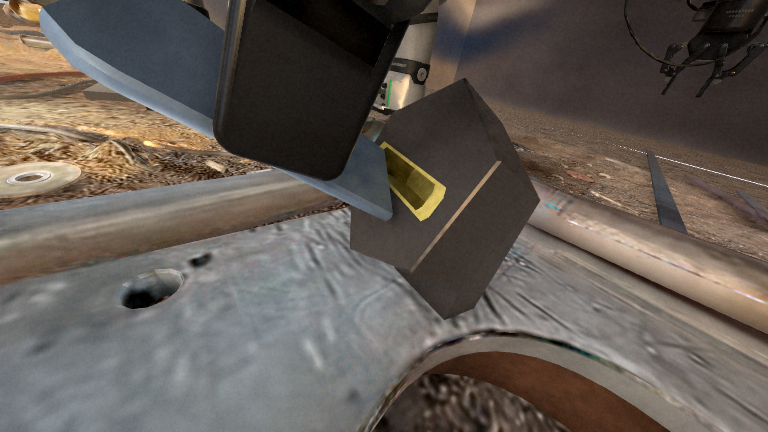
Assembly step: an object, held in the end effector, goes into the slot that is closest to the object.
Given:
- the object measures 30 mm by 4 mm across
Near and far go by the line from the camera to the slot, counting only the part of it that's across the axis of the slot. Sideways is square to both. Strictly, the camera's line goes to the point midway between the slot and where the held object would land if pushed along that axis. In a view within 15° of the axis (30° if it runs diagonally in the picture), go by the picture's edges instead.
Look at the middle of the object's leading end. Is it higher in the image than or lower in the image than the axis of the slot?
lower

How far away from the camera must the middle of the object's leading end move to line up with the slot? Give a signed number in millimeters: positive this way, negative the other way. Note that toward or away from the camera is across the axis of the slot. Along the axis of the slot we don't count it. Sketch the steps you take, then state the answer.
Leading end at (383, 181), slot at (399, 173)
Gap along the axis ≈ 1.6 mm
Pushed straight in, it lands at (387, 183)
Its miss has a component of 5.3 px further from the camera
Scale that way ≈ 1.72 px/mm
Offset = 5.3 / 1.72 = 3.1 mm
Final answer: -3.1

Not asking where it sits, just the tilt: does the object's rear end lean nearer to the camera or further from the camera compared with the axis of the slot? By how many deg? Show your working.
If it were straight, the object would be seen about 58° from end-on
It's seen about 57° from end-on
Its rear end leans 58 - 57 = 1° nearer to the camera, so its leading end points further from the camera
Final answer: nearer, 1 degree

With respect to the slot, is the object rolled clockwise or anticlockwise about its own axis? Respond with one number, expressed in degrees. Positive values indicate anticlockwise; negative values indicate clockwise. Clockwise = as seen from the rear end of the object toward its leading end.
-25

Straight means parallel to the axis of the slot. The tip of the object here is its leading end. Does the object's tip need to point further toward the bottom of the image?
No

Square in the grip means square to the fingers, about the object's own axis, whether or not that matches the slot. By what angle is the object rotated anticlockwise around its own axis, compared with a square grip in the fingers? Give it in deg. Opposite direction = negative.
-18
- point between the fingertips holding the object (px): (281, 131)
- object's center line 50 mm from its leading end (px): (197, 64)
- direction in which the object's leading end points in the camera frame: [0.71, 0.35, 0.60]
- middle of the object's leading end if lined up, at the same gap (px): (395, 171)
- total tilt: 4 degrees
